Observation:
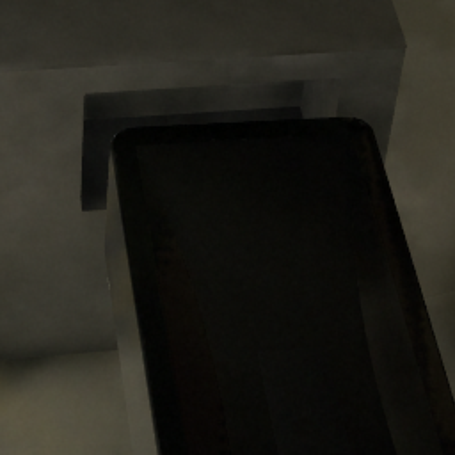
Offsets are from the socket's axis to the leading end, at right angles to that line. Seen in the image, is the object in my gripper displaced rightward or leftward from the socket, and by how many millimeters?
Rightward, 3.0 mm

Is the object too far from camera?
No
